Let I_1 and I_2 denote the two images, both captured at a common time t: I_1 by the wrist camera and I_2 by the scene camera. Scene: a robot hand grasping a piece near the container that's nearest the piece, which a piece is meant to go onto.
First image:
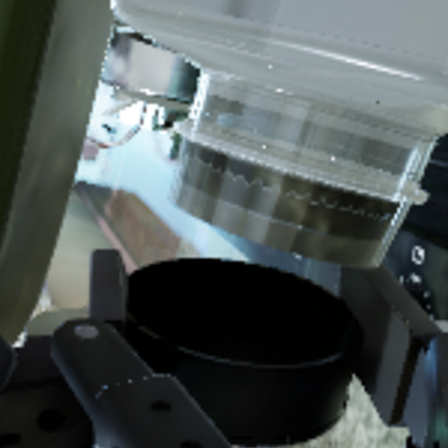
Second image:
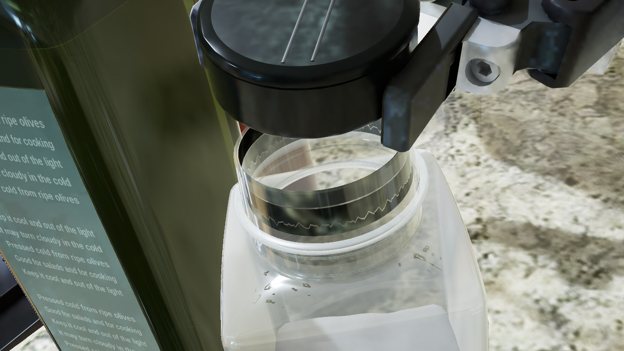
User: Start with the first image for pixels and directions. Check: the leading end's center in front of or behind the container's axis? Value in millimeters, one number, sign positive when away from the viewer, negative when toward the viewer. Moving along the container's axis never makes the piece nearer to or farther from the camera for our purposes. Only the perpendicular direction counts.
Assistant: -7.6

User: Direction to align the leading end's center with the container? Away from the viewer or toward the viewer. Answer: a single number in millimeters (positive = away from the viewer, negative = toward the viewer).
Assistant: 7.6

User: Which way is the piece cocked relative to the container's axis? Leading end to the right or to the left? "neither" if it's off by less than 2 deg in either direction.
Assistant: Left

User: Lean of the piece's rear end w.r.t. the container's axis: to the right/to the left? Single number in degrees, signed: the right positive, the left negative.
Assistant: 8

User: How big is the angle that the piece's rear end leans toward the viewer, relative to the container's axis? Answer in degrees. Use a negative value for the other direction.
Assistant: -10

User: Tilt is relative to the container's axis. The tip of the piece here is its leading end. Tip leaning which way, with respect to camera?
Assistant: Toward the camera.
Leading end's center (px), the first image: (236, 304)
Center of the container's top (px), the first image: (270, 229)
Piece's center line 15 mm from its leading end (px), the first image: (226, 361)
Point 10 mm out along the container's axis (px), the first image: (256, 269)
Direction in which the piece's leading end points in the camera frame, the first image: [0.06, -0.92, -0.40]
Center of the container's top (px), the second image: (320, 136)
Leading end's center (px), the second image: (312, 65)
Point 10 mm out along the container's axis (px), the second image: (314, 105)
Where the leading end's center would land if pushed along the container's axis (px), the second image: (322, 120)
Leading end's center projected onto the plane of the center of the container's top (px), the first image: (261, 231)

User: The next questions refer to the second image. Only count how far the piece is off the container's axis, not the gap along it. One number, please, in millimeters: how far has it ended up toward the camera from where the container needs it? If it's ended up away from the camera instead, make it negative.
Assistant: -7.7 mm

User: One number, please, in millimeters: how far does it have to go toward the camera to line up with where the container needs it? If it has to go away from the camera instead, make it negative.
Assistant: +7.7 mm
